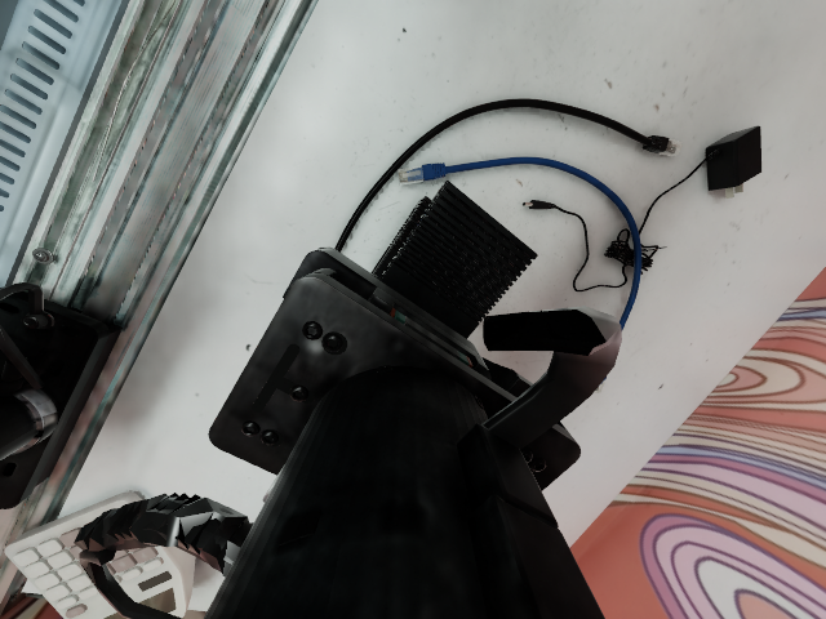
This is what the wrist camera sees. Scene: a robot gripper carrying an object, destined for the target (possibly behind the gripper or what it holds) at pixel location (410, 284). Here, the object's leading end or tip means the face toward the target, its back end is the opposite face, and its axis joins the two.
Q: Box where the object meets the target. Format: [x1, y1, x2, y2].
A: [300, 140, 620, 460]
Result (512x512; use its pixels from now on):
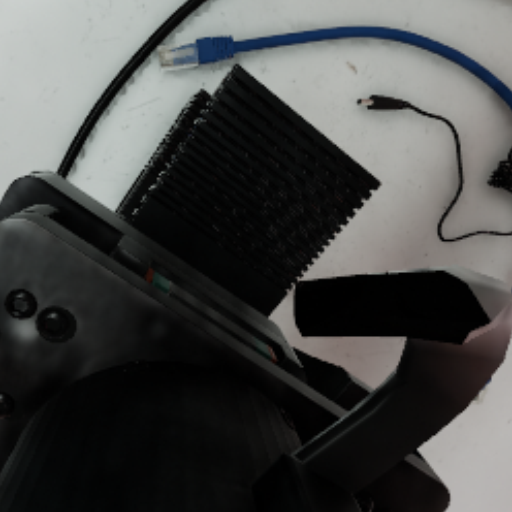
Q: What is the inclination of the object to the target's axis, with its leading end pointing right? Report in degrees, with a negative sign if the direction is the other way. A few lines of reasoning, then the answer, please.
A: Leading end at (189, 264)
10 mm back along its center line: (190, 271)
If it were straight, that would be at (194, 270)
The difference has a component of 3.9 px left
At about 2.32 px/mm, that's 3.9 / 2.32 = 1.7 mm
Its back end leans asin(1.7 / 10) = 10° that way, so its leading end points right
Final answer: 10
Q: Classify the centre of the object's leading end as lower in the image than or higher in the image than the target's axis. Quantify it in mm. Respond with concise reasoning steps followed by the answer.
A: Leading end at (189, 264), target at (176, 230)
Gap along the axis ≈ 55.3 mm
Pushed straight on, it lands at (169, 239)
Its miss has a component of 8.8 px toward the bottom of the picture
Scale that way ≈ 1.71 px/mm
Offset = 8.8 / 1.71 = 5.1 mm
Final answer: lower, 5.1 mm
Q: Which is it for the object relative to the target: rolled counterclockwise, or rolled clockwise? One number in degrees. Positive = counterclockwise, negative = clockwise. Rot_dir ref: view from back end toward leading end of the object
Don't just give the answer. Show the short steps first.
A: Across its leading end, its midline runs from (126, 221) to (248, 304)
Matched to the target, that would run from (126, 221) to (247, 304)
So it's rolled about 0°
Final answer: 0
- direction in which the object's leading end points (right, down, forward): [-0.02, -0.31, 0.95]
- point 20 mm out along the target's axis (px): (183, 237)
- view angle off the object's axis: 17°
